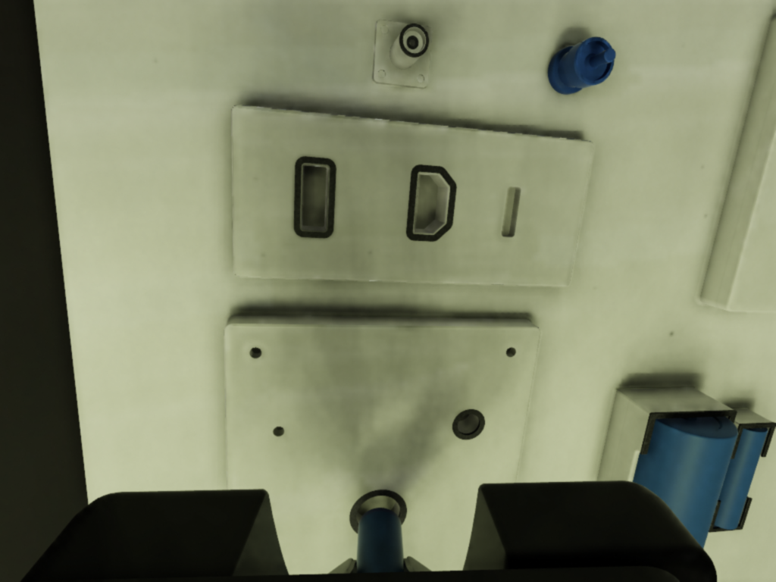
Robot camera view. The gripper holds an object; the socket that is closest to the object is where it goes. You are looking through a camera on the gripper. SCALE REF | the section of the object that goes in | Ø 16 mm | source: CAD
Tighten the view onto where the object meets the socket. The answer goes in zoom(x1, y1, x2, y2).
zoom(320, 452, 450, 582)
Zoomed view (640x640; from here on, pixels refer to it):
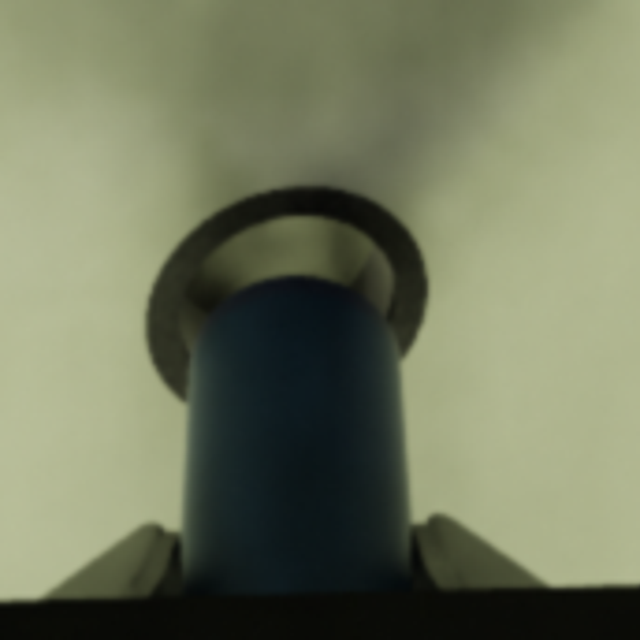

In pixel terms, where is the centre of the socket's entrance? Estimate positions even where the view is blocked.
[288, 309]

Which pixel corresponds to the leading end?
[295, 362]

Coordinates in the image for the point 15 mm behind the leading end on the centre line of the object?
[295, 520]

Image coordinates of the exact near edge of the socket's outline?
[269, 219]

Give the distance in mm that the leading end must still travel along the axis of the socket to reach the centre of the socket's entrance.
5 mm

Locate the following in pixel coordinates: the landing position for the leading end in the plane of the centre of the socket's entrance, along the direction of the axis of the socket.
[285, 314]

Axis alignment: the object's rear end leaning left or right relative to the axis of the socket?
left

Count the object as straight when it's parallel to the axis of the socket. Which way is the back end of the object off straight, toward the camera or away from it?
Toward the camera, by 5°.

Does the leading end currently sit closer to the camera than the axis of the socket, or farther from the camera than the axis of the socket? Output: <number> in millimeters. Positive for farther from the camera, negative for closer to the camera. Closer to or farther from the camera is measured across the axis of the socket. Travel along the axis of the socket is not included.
0

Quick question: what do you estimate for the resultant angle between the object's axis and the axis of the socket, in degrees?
10
